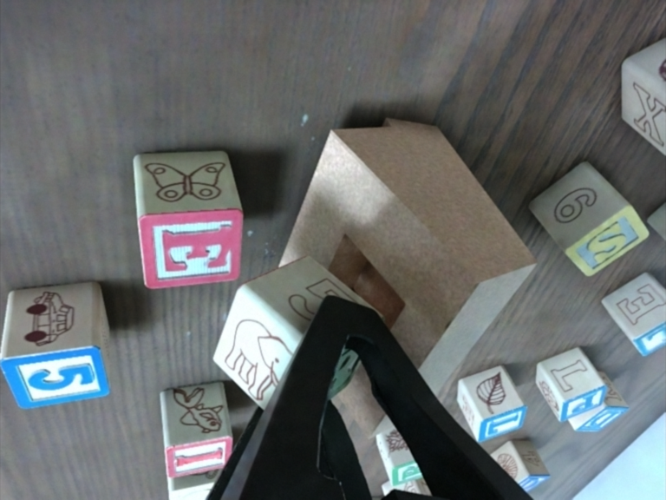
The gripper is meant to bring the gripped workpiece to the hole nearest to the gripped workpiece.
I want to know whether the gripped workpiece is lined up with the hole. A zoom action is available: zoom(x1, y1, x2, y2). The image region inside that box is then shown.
zoom(200, 170, 480, 450)
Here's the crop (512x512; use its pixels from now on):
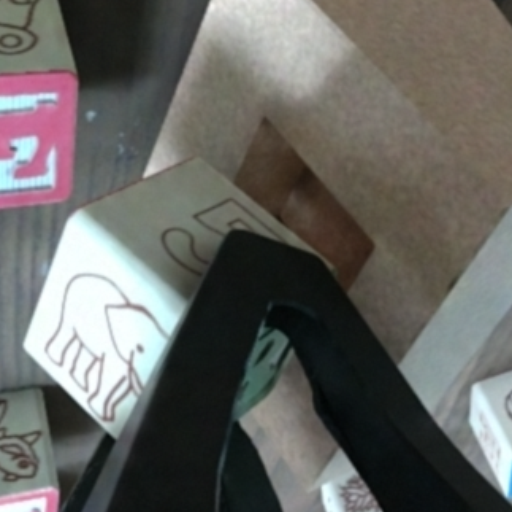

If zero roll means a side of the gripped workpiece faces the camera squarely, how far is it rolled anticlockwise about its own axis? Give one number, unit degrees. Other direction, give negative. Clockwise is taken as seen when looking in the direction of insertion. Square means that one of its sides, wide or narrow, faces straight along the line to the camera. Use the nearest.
25

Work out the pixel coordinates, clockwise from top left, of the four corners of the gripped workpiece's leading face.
[201, 152], [343, 267], [271, 394], [146, 281]

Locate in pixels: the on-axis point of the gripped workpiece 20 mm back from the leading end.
[158, 322]

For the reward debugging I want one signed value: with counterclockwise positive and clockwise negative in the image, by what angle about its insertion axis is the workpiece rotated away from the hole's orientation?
3°

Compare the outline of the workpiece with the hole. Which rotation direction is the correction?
Clockwise

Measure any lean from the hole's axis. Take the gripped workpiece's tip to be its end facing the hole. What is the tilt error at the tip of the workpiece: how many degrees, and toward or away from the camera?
12° away from the camera

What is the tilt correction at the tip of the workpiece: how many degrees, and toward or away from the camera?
12° toward the camera

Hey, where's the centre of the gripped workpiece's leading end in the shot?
[237, 274]

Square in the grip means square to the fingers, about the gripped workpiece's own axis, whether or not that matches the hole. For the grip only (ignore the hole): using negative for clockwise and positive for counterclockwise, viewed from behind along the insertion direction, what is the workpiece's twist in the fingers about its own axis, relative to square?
8°

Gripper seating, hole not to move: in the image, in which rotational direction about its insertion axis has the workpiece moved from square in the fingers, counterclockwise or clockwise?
Counterclockwise

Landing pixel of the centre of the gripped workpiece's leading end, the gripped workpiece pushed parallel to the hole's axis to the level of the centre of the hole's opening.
[288, 258]

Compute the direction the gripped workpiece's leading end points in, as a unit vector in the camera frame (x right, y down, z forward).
[0.58, -0.26, 0.77]

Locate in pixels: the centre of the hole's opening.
[283, 240]

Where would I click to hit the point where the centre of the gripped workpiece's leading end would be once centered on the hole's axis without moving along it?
[232, 256]

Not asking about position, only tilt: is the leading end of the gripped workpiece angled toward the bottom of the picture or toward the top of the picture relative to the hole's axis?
Up

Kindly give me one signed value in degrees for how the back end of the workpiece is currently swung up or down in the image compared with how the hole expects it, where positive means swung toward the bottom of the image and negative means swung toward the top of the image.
+9°

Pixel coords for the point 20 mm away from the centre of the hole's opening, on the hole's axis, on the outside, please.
[190, 269]

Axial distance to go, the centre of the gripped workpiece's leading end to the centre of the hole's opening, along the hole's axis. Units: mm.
11 mm
